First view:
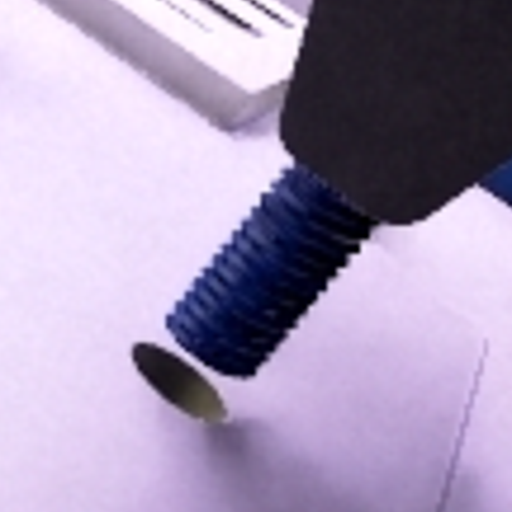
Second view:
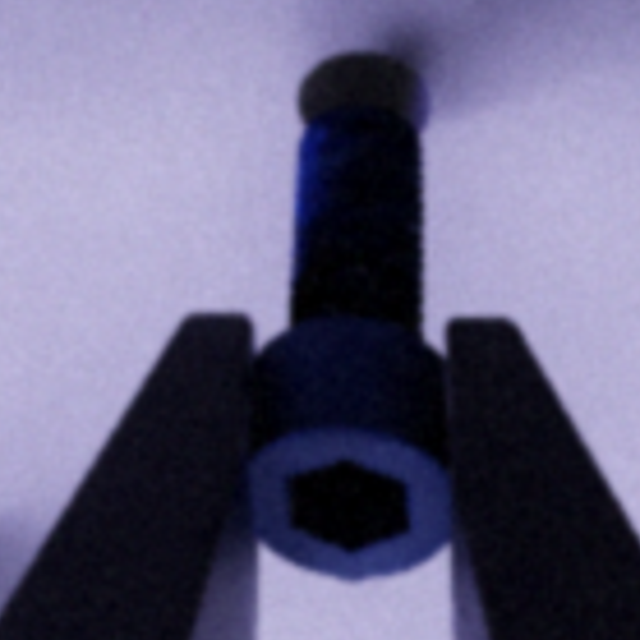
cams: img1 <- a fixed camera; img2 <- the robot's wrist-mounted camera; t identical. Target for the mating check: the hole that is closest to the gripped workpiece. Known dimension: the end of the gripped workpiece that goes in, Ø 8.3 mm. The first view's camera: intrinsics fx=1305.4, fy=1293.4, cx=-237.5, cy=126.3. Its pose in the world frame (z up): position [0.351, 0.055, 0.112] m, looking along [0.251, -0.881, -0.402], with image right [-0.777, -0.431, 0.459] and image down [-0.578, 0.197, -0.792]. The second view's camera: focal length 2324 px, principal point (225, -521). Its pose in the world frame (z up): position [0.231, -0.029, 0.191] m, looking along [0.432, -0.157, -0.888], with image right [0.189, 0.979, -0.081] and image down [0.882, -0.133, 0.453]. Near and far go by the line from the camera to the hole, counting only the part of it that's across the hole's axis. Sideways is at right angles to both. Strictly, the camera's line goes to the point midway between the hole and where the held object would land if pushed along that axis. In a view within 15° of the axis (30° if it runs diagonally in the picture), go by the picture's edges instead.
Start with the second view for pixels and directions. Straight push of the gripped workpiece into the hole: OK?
Yes. It's lined up and straight, so guide it straight in.
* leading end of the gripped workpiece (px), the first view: (208, 346)
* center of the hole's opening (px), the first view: (179, 380)
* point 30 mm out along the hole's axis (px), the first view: (420, 91)
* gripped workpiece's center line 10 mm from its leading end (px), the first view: (283, 254)
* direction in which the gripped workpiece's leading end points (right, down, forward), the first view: [-0.45, 0.80, 0.40]
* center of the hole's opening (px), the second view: (364, 105)
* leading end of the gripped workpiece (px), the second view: (360, 144)
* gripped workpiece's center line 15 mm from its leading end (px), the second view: (353, 319)
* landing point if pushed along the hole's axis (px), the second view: (361, 105)
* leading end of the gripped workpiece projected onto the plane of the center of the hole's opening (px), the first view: (180, 380)
